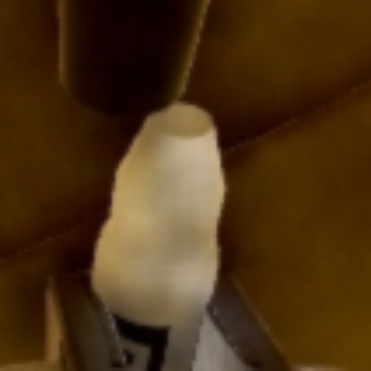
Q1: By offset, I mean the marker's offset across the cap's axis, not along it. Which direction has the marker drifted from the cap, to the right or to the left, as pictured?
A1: It has drifted to the right.

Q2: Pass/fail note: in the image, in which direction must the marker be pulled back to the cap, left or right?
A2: Left
